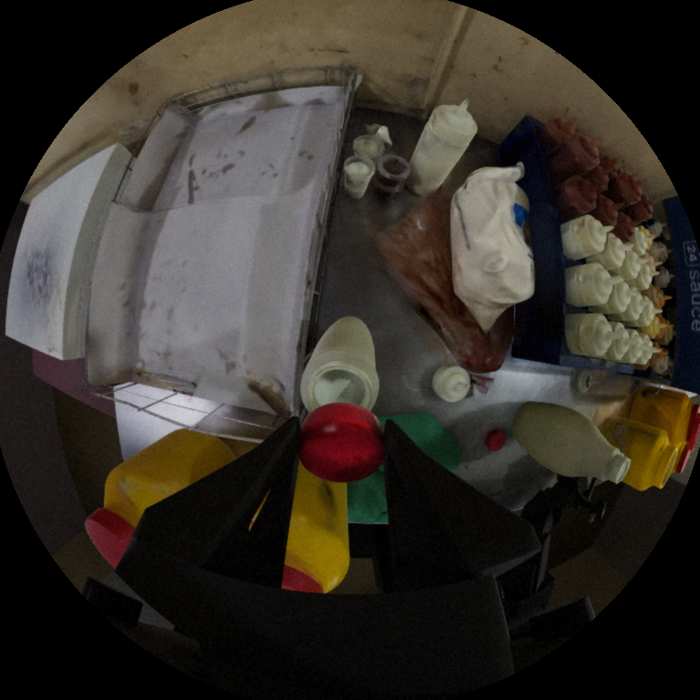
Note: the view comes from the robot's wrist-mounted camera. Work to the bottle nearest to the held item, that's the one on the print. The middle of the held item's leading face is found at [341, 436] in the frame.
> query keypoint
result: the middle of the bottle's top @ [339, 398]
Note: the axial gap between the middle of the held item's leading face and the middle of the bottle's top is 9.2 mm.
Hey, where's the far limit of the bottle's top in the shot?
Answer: [339, 430]

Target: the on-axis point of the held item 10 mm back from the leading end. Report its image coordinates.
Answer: [341, 450]

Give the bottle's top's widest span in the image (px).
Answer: 68 px

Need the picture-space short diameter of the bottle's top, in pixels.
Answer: 64 px

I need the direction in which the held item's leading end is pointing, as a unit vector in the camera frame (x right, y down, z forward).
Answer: [0.00, -0.35, 0.94]

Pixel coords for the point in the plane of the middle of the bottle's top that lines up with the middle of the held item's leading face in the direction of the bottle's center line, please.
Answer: [341, 428]

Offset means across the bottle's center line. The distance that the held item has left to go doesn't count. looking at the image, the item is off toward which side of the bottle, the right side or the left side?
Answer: the right side

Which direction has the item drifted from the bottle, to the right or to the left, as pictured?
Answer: It has drifted to the right.

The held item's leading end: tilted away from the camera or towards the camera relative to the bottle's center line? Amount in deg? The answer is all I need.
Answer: Towards, 17°

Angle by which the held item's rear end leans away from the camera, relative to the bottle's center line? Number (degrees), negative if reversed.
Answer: 17

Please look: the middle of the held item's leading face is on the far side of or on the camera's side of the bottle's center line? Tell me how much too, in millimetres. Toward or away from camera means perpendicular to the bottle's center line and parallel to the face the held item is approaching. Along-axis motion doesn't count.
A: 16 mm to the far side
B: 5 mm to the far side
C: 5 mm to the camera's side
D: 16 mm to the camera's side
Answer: A
